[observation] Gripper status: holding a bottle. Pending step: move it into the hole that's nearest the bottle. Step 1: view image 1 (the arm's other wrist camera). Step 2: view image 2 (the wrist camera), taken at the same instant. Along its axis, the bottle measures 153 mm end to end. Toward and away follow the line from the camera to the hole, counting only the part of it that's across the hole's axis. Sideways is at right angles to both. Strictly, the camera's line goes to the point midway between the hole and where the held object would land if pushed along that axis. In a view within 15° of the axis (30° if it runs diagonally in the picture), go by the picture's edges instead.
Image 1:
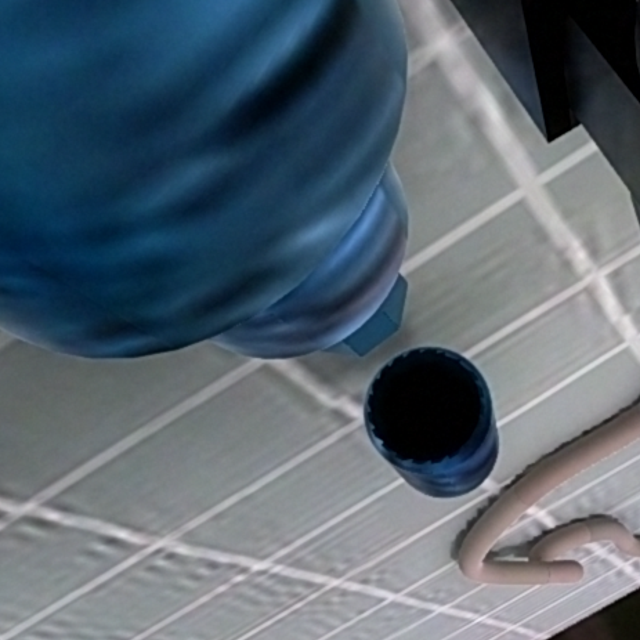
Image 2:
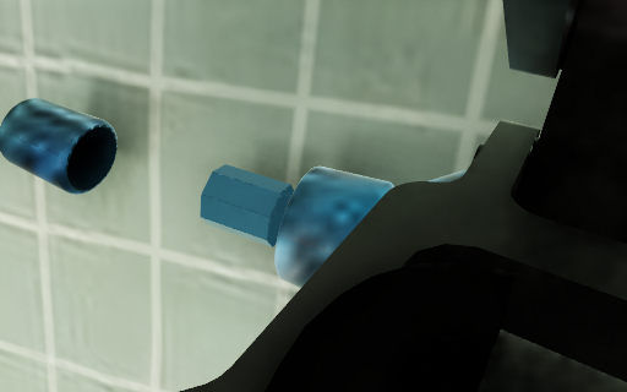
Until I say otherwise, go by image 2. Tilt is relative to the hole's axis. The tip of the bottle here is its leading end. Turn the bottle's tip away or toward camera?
toward
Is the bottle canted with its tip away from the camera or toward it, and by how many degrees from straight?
Tip away from the camera, 7°
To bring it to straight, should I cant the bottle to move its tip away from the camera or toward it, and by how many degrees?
Tip toward the camera, 7°
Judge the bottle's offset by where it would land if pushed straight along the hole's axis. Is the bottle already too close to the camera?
No
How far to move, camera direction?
2.8 mm toward the camera.
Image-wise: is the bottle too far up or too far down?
Too far up
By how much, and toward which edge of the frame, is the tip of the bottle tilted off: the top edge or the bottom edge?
4° toward the bottom edge
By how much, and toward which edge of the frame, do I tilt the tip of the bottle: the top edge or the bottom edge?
4° toward the top edge
